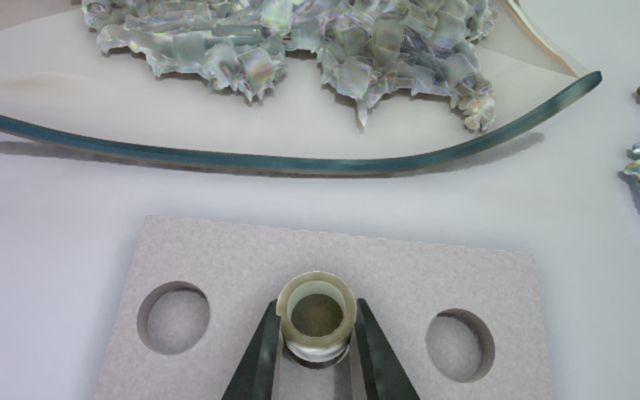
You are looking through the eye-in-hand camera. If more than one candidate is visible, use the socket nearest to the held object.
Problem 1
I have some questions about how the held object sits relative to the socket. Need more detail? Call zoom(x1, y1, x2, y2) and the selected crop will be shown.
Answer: zoom(240, 260, 370, 390)
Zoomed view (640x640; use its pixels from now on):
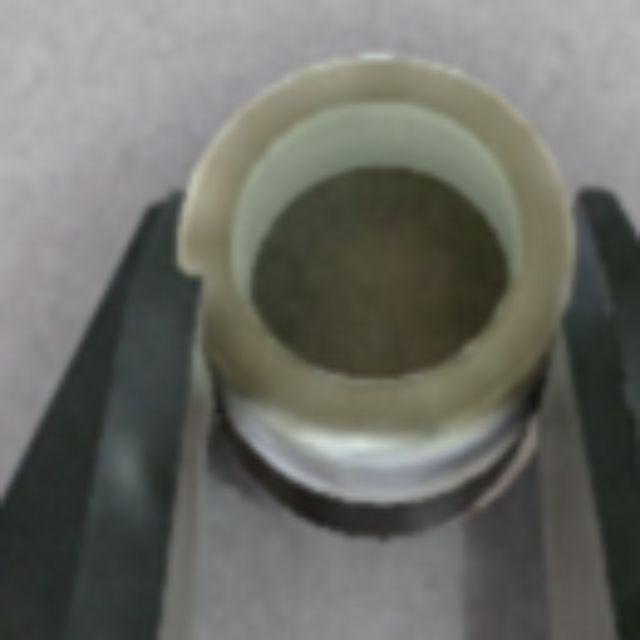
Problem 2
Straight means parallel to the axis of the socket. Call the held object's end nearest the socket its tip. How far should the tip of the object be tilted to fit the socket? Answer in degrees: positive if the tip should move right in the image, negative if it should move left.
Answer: -5°
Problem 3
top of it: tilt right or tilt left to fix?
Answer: right
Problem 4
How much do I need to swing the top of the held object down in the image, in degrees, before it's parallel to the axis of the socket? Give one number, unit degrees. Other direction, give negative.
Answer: 11
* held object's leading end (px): (383, 332)
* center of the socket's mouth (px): (384, 347)
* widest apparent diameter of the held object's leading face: 344 px
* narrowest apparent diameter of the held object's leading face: 337 px
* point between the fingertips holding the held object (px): (377, 199)
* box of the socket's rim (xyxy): [208, 170, 557, 538]
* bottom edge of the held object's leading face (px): (382, 512)
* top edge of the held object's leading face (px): (384, 169)
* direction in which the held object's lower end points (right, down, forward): [0.02, 0.57, 0.82]
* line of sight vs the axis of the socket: 6°
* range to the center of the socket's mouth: 9.1 cm
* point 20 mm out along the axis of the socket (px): (415, 291)
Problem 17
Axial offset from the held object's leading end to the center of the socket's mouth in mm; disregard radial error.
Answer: Can't tell exactly when looking along the axis: roughly 0 to 6 mm. A look from the side would settle it.
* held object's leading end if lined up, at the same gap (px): (389, 338)
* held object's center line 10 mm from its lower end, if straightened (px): (398, 303)
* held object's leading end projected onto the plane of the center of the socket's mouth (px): (378, 342)
